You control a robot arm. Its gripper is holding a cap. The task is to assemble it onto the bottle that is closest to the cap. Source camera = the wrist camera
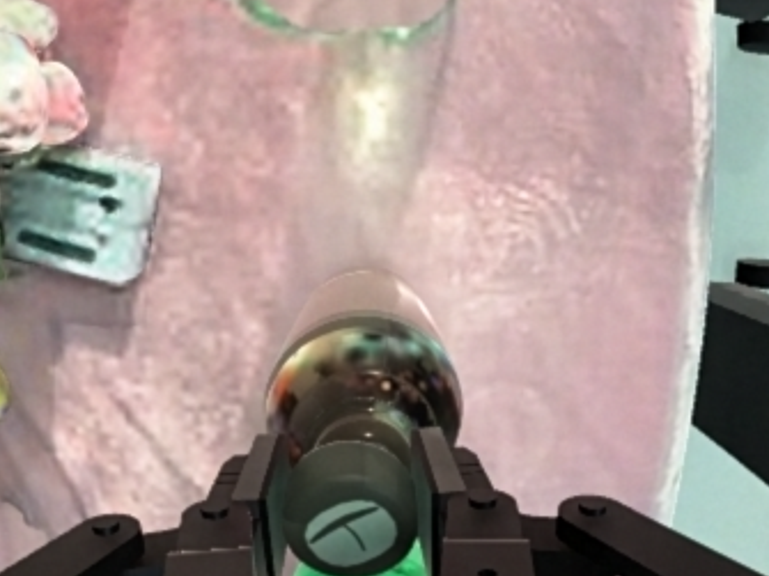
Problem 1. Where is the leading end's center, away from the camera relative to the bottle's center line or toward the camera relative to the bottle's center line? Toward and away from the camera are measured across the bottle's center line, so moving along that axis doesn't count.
Toward
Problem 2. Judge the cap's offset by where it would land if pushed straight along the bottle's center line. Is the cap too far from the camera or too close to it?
Too close to the camera, by 3.0 mm.
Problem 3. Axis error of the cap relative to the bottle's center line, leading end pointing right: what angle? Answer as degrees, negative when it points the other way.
0
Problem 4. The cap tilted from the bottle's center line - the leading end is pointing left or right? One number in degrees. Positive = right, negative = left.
0
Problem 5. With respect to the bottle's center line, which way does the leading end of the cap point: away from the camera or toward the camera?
Toward
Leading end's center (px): x=350, y=491
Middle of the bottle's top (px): x=362, y=478
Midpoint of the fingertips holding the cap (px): x=350, y=480
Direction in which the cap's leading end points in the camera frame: [-0.06, -0.38, 0.92]
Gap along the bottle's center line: 12.8 mm
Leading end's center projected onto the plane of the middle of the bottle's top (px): x=350, y=468
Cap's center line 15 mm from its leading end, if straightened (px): x=351, y=524
